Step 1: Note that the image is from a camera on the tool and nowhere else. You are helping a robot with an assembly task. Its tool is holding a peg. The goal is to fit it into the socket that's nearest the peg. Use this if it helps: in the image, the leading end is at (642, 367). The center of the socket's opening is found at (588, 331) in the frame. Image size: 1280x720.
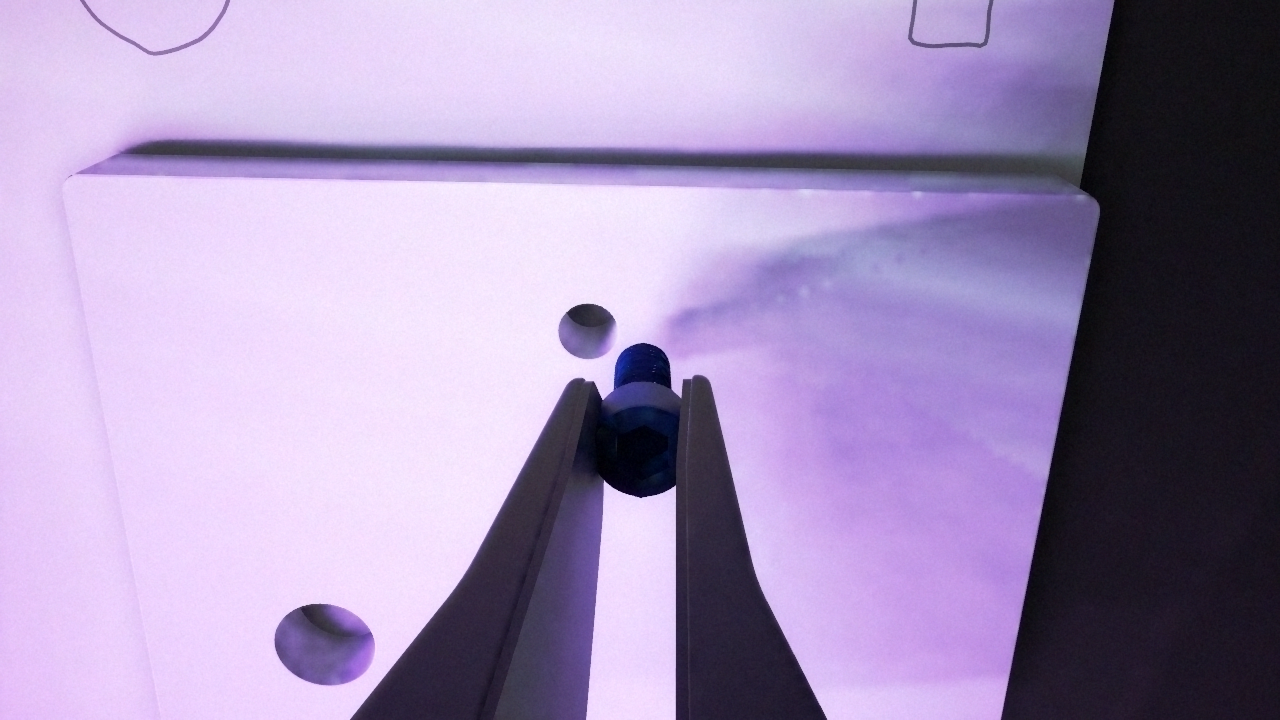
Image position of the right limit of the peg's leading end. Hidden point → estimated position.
(670, 368)
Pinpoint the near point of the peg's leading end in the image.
(643, 341)
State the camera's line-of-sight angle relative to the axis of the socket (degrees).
21°
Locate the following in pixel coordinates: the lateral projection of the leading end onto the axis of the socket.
(586, 355)
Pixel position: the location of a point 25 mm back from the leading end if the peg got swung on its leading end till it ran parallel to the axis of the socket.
(646, 446)
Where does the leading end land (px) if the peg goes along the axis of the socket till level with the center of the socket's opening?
(641, 343)
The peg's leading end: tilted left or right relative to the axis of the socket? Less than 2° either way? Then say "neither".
neither
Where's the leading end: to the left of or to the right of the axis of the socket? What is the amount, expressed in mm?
right, 8.1 mm
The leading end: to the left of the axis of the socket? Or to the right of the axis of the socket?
right
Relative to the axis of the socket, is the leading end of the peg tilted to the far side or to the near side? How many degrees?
far side, 1°
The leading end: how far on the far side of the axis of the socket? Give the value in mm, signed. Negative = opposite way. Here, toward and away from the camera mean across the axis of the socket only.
1.8
